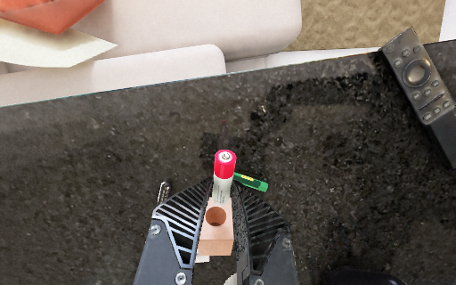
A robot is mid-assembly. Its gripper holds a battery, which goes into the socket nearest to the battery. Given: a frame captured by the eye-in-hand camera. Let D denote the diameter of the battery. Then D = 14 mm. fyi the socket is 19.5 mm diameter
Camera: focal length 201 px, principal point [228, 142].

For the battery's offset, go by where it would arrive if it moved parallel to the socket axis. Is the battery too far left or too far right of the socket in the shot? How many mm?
Right, 3 mm

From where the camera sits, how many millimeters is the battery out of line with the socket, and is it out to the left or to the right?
3 mm, to the right

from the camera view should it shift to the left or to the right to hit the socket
to the left

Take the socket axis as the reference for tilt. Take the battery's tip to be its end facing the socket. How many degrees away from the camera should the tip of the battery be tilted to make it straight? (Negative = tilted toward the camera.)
-2.4°

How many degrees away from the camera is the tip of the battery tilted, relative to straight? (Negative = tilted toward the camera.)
2.4°
